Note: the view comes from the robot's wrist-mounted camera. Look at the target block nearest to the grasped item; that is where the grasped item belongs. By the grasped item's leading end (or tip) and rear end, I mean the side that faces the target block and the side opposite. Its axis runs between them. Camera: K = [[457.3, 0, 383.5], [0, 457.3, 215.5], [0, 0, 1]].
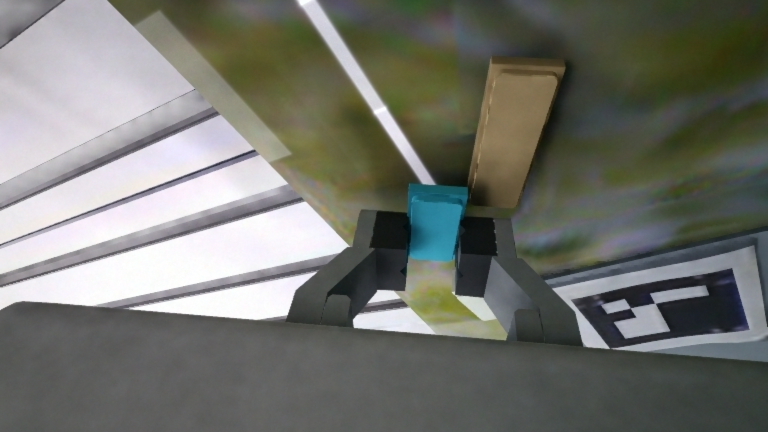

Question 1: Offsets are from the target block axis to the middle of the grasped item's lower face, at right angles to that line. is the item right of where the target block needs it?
no

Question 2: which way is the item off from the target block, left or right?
left

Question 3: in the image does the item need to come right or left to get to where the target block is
right

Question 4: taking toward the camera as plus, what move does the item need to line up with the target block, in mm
+23.4 mm

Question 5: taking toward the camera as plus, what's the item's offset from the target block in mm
-23.4 mm

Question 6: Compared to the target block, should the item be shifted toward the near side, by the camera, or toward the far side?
Toward the near side, 23.4 mm.
